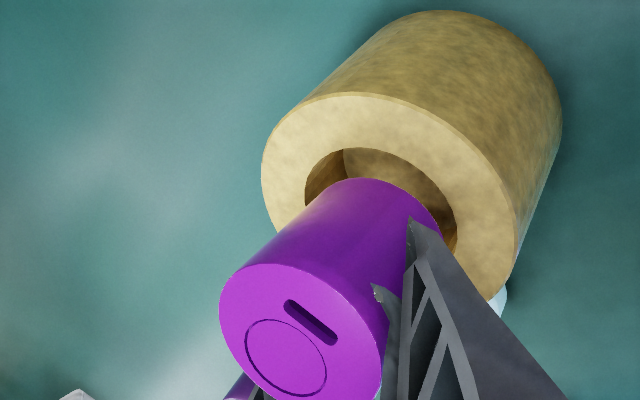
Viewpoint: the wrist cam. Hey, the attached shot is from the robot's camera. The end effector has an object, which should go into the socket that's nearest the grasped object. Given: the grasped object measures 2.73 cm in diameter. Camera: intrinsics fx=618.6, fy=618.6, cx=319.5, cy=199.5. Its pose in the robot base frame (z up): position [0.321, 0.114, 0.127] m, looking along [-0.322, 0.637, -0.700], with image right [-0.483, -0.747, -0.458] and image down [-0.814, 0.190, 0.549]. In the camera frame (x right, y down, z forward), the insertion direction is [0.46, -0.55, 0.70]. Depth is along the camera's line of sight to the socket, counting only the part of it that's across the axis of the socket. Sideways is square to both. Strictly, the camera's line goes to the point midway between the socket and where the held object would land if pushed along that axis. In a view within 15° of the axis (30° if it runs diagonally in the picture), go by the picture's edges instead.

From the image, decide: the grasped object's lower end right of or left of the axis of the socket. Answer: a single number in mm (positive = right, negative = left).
+2.3

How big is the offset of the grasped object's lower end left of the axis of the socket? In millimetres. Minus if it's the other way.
-2.3

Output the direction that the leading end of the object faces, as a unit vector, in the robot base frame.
[-0.12, 0.07, -0.99]

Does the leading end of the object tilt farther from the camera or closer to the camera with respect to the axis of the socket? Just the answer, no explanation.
Farther

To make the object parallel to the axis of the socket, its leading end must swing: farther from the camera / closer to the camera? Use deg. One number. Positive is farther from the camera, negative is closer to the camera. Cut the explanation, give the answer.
-8

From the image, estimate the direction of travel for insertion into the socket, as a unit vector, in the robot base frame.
[0.00, 0.00, -1.00]

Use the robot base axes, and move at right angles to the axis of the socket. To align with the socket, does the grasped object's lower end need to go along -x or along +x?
+x

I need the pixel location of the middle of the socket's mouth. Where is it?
(376, 219)

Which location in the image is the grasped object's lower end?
(374, 244)

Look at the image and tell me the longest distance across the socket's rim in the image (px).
165 px

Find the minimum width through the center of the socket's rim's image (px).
119 px

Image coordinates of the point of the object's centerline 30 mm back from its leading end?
(295, 343)

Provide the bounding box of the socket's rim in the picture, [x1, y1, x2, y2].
[304, 147, 457, 283]

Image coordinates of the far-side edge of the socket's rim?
(346, 264)

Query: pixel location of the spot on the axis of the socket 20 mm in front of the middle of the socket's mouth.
(329, 287)

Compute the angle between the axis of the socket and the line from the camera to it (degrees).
44°

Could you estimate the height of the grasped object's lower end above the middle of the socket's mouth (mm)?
5.6 mm

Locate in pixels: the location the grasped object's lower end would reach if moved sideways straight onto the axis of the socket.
(364, 236)

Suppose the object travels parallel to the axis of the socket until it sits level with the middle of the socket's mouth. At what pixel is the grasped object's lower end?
(386, 227)
